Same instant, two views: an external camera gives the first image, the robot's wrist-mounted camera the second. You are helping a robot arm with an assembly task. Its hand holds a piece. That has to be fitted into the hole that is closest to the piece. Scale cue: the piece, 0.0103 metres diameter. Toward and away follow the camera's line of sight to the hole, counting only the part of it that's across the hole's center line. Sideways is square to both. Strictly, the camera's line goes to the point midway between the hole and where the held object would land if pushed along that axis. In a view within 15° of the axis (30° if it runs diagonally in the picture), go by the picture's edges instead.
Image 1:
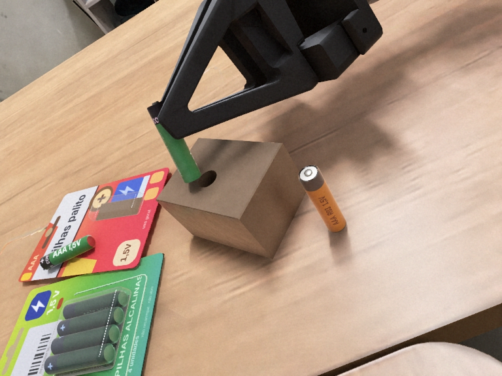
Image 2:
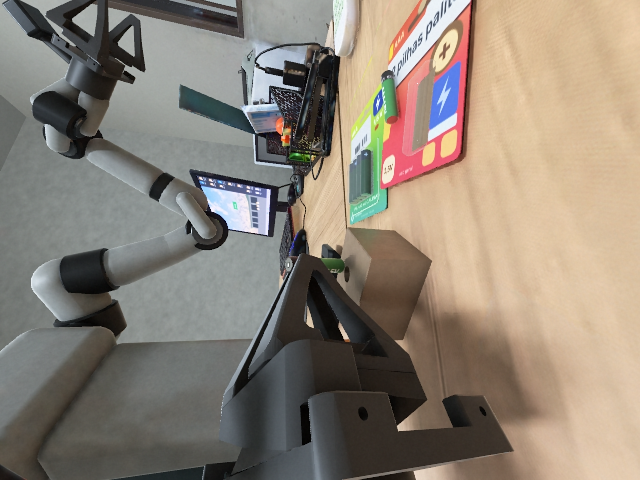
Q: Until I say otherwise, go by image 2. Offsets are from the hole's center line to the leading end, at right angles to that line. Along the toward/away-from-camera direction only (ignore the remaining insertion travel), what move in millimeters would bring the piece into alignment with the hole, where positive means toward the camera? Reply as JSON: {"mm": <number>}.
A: {"mm": 1.5}
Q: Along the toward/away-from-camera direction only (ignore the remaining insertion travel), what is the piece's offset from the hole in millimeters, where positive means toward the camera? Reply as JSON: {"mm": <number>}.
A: {"mm": -1.5}
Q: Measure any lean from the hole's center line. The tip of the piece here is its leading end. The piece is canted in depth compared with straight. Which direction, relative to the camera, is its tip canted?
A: Away from the camera
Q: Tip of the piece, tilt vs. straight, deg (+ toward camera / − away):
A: -26°
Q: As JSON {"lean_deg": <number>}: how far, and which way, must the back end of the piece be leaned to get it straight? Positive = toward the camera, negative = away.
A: {"lean_deg": -26}
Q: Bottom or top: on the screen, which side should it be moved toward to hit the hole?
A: bottom
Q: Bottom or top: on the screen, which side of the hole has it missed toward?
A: top
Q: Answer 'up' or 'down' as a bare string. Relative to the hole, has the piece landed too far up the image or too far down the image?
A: up
